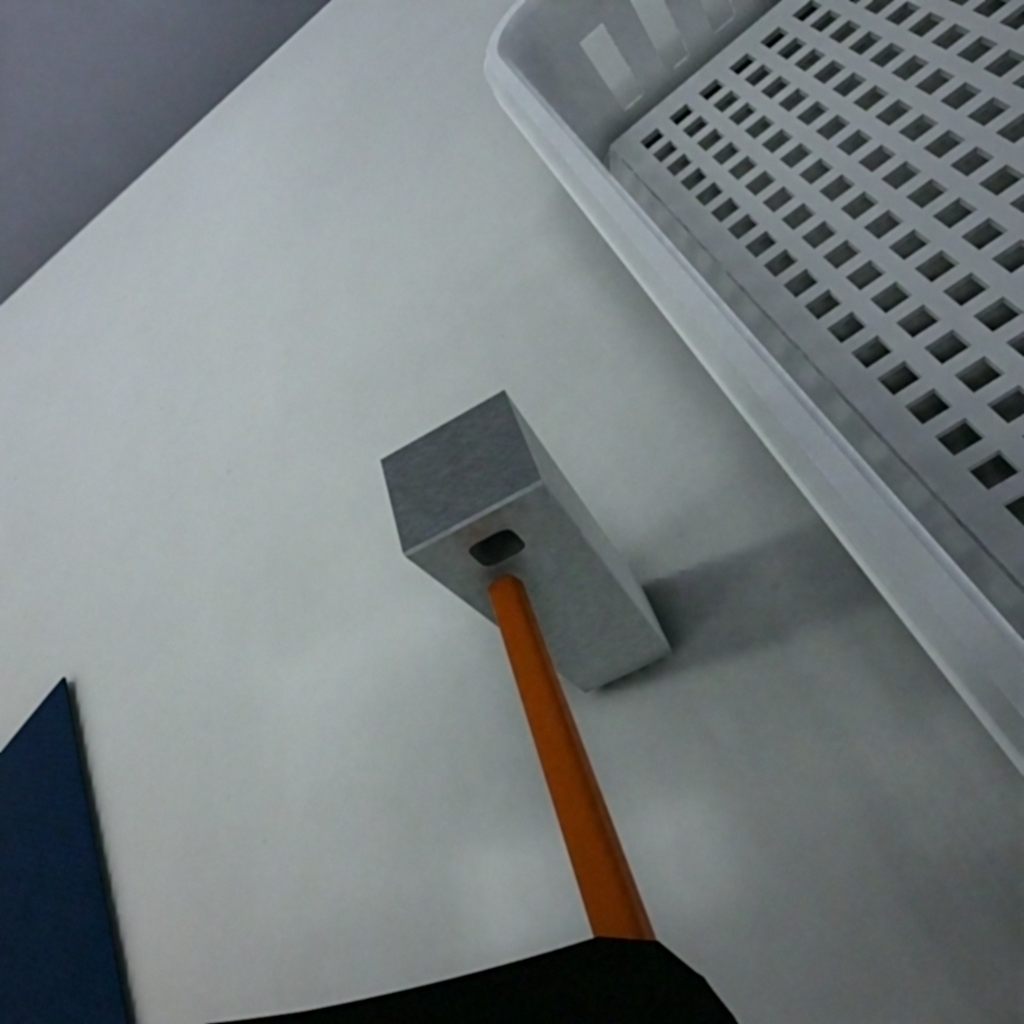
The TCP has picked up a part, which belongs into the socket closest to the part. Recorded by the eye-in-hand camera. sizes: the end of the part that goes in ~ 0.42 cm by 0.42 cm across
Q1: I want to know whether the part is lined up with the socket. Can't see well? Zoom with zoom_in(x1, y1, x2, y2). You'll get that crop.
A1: zoom_in(340, 390, 740, 790)
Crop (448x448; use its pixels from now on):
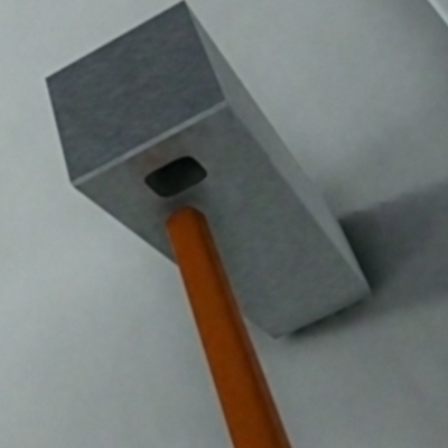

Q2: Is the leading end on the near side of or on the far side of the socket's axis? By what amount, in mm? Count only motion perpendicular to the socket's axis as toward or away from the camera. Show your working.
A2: Leading end at (183, 216), socket at (176, 177)
Gap along the axis ≈ 1.2 mm
Pushed straight in, it lands at (180, 207)
Its miss has a component of 29.6 px to the far side
Scale that way ≈ 4.74 px/mm
Offset = 29.6 / 4.74 = 6.2 mm
So: 6.2 mm to the far side

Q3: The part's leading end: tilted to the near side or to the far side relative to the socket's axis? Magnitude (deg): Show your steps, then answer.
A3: Leading end at (183, 216)
20 mm back along its center line: (240, 382)
If it were straight, that would be at (240, 383)
The difference has a component of 0.9 px to the near side
At about 3.21 px/mm, that's 0.9 / 3.21 = 0.3 mm
Its back end leans asin(0.3 / 20) = 1° that way, so its leading end points to the far side
So: 1 degree to the far side

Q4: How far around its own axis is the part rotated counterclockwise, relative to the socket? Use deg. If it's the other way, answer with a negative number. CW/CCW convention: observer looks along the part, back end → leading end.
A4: 7

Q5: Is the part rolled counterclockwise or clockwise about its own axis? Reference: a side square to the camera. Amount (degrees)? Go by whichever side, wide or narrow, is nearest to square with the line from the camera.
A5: 23 degrees counterclockwise
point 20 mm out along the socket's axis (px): (234, 348)
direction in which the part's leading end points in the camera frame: [-0.29, -0.76, 0.59]
